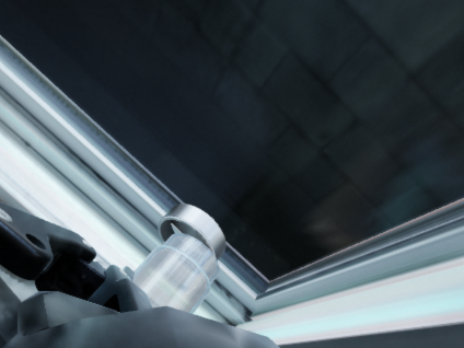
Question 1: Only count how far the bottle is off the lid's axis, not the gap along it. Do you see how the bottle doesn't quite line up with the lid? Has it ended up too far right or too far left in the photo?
It's ended up too far right.

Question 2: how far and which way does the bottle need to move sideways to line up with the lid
8.7 mm left

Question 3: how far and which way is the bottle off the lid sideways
8.7 mm right
